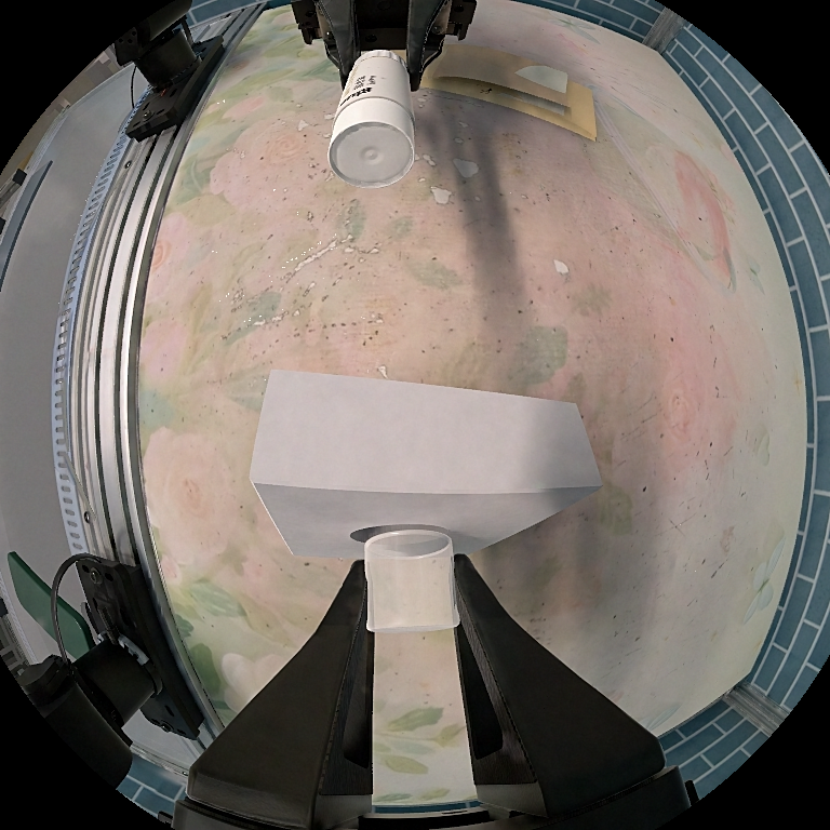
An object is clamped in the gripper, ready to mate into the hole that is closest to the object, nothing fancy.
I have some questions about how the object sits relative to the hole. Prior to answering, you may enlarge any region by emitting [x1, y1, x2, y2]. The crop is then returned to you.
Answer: [280, 460, 500, 680]
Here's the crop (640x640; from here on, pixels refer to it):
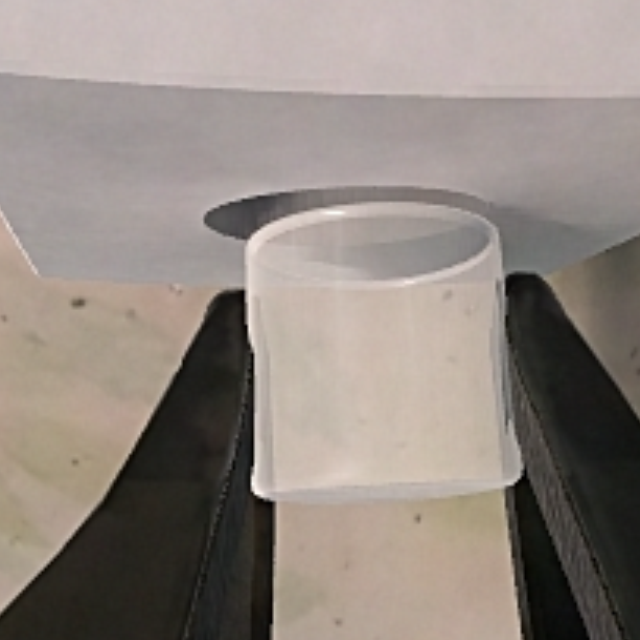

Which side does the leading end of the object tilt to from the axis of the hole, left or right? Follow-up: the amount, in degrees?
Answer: 0°

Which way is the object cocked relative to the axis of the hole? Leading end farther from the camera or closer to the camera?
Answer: Farther

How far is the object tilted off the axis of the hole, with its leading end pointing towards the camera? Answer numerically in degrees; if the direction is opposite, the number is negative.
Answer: -9

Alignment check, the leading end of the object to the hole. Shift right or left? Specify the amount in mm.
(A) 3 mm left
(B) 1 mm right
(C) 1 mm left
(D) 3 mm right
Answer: A

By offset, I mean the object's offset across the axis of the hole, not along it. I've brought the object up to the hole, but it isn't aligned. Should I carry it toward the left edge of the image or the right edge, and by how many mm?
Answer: The left edge, 3 mm
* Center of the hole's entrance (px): x=346, y=220
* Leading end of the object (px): x=372, y=247
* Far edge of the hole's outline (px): x=349, y=245
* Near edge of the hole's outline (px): x=342, y=187
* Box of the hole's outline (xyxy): [202, 186, 488, 245]
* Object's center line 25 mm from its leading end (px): x=387, y=490
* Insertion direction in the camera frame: [-0.06, -0.84, 0.54]
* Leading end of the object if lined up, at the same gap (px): x=347, y=244
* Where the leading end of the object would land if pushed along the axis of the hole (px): x=371, y=224
